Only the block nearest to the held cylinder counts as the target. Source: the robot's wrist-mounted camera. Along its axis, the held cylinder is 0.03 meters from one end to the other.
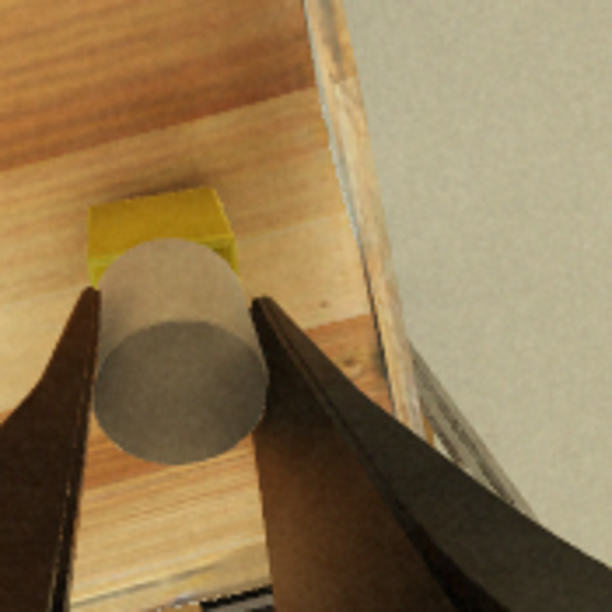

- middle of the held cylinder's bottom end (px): (168, 304)
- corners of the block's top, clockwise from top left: (84, 262), (234, 235), (250, 358), (111, 383)
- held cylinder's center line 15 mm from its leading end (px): (173, 346)
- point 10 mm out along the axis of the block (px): (175, 338)
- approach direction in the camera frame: [-0.09, -0.38, 0.92]
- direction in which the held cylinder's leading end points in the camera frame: [-0.06, -0.39, 0.92]
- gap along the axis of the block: 2 mm
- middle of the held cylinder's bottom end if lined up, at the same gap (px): (171, 318)
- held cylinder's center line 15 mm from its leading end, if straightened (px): (175, 345)
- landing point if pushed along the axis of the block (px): (166, 298)

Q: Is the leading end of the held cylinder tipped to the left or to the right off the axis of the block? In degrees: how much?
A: right, 1°

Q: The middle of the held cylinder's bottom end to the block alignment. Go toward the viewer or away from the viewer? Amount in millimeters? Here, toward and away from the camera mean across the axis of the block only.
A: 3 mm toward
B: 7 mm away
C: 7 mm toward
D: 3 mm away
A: D

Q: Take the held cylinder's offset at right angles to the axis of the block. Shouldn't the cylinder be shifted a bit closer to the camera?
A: No
